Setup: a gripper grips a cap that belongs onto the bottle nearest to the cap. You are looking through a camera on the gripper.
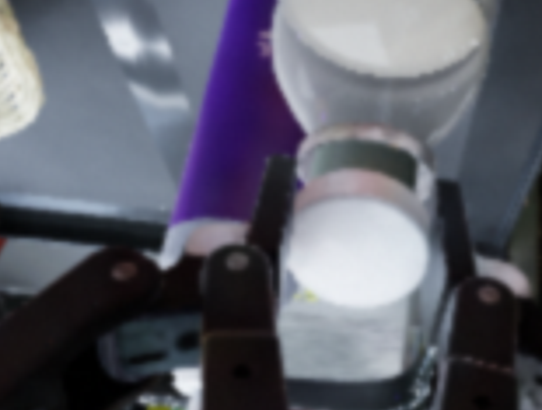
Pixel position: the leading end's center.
[358, 229]
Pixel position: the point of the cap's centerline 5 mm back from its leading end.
[356, 243]
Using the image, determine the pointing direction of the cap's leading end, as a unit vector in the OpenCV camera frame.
[0.05, -0.64, 0.77]
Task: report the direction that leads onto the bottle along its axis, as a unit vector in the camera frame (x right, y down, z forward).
[0.10, -0.88, 0.46]
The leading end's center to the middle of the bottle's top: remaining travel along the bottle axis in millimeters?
14.3 mm
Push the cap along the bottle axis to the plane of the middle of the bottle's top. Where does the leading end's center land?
[365, 177]
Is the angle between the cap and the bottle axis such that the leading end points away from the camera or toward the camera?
away
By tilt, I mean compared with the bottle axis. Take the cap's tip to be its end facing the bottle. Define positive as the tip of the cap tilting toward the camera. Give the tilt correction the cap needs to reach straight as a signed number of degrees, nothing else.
23.0
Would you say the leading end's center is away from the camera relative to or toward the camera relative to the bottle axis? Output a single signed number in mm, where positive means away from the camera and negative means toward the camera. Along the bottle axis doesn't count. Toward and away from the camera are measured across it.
-0.2
